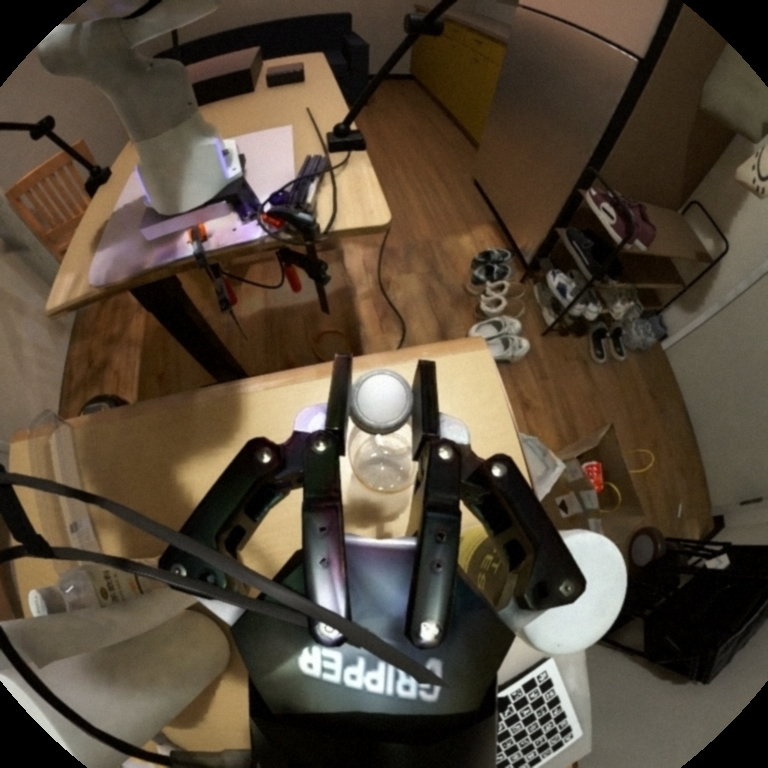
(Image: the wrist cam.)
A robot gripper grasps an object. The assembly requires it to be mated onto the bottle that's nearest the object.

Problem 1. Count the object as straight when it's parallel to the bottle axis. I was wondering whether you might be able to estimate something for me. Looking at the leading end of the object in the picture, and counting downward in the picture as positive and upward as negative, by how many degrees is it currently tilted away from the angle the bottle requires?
-8.4°

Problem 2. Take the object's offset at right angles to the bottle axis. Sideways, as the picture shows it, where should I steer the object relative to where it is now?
Further right

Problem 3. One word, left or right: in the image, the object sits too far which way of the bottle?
left

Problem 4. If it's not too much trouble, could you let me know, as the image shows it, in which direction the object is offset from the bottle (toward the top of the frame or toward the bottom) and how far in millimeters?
Toward the top of the frame, 1.6 mm

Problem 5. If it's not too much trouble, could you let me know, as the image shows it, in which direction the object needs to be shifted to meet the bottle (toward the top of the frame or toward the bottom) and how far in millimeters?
Toward the bottom of the frame, 1.6 mm

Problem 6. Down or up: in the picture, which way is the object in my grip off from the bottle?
up
